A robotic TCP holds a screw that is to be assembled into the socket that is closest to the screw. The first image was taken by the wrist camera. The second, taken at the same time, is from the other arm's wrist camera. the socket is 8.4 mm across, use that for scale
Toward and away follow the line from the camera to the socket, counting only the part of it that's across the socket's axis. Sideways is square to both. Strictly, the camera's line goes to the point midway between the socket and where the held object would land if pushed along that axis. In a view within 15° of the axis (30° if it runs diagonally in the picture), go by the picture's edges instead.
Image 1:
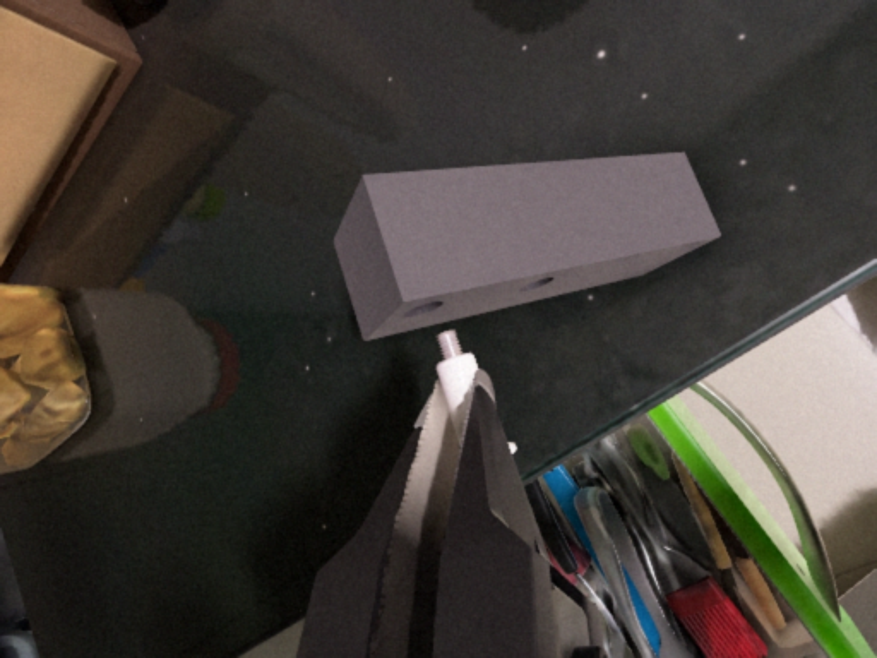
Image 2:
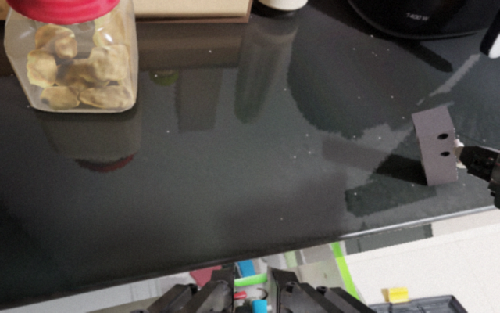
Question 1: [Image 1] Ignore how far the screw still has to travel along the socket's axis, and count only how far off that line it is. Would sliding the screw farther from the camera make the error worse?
No
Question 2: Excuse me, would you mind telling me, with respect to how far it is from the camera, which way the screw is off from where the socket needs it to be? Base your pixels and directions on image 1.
Too near the camera
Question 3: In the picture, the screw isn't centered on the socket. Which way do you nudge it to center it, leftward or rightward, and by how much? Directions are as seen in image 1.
Leftward, 2.6 mm
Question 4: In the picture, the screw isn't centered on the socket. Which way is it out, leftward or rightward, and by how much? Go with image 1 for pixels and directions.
Rightward, 2.6 mm
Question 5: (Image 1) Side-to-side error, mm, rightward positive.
2.6 mm
